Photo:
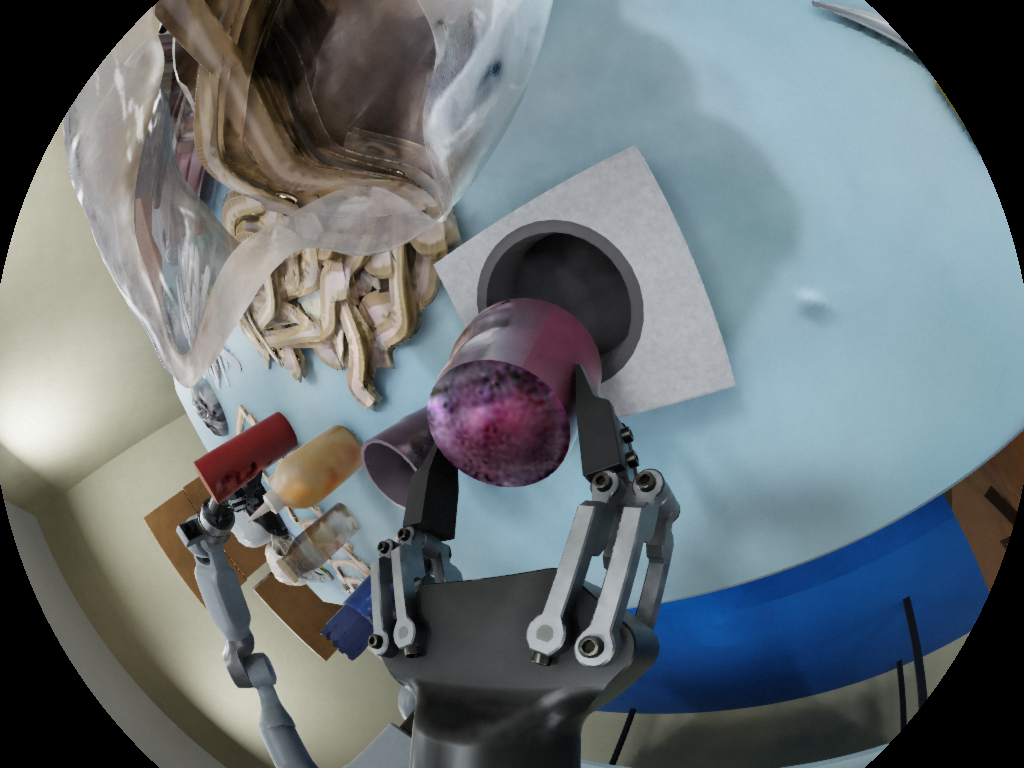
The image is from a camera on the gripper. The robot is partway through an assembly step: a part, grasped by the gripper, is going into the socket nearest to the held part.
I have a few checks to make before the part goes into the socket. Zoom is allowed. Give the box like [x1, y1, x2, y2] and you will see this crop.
[330, 150, 750, 570]
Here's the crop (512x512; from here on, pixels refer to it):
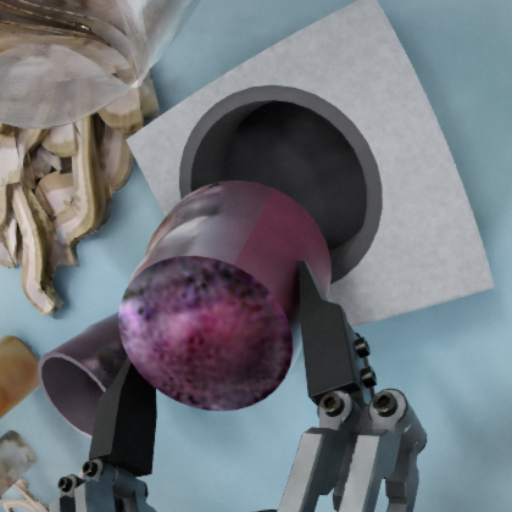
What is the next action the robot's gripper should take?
Swing the part's back end 12 degrees to the left, pivoting on its leading end. Move the part 9 mm to the right and 33 mm toward the top of the picture. Then slide it straight in.
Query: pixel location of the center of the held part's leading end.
[239, 270]
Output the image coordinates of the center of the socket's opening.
[273, 194]
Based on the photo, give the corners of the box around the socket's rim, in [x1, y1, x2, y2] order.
[191, 100, 366, 280]
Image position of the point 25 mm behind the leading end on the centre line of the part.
[226, 294]
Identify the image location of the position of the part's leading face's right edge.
[330, 280]
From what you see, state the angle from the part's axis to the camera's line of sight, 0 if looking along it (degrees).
26
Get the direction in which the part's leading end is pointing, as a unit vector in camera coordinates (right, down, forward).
[0.25, -0.42, 0.87]
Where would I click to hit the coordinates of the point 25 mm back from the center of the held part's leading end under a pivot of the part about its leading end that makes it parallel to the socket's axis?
[214, 293]
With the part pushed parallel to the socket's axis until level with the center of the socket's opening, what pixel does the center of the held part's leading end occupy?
[252, 257]
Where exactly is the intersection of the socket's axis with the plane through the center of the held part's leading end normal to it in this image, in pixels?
[260, 203]
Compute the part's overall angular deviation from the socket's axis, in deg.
12
